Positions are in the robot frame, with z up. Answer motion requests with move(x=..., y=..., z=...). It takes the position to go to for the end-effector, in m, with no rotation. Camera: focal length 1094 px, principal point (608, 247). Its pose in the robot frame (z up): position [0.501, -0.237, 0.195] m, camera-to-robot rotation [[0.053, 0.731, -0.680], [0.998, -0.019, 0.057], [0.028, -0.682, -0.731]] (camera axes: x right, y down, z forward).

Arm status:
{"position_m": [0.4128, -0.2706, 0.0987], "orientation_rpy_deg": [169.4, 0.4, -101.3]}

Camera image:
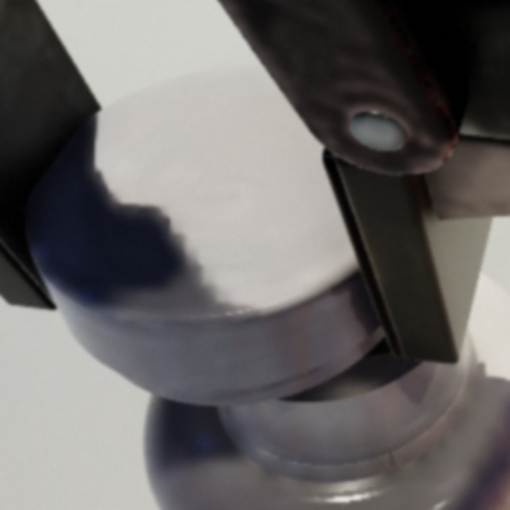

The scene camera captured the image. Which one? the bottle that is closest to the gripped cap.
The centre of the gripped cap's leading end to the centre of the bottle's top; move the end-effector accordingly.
move(x=0.4104, y=-0.2632, z=0.0926)
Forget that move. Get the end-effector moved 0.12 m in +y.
move(x=0.4128, y=-0.1506, z=0.0987)
